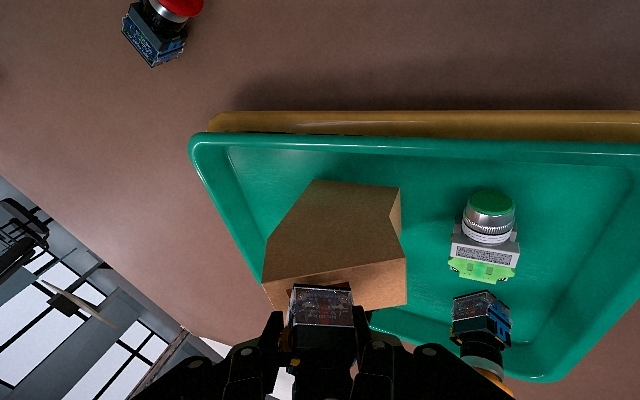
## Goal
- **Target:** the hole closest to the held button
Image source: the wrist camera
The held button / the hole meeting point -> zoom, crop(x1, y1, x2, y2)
crop(230, 210, 410, 390)
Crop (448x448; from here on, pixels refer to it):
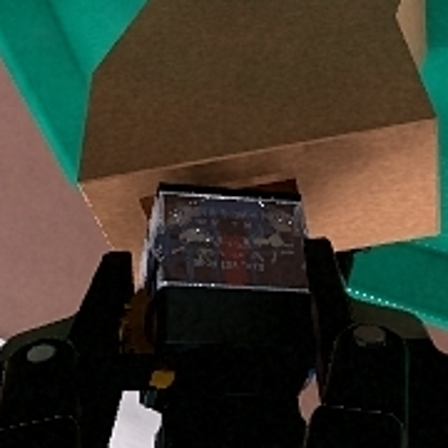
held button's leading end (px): (219, 223)
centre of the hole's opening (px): (227, 220)
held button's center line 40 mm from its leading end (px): (229, 399)
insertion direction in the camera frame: [-0.06, -0.58, 0.81]
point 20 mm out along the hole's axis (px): (232, 295)
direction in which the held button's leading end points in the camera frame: [-0.06, -0.58, 0.81]
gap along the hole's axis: 4 mm
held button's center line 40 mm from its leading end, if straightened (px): (229, 399)
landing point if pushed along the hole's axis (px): (218, 208)
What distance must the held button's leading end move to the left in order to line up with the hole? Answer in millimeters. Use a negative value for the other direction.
-2
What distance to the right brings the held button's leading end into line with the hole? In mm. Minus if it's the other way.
+2
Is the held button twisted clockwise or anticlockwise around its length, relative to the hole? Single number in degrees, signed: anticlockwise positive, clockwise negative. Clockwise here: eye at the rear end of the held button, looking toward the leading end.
-23
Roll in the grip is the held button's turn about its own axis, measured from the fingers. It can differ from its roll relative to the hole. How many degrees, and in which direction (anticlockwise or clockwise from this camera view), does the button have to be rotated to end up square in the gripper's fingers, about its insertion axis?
16°, anticlockwise
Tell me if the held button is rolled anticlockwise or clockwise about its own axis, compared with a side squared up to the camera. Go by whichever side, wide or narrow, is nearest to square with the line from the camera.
clockwise
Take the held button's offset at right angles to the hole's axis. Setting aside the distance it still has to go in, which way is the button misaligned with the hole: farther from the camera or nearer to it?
Nearer
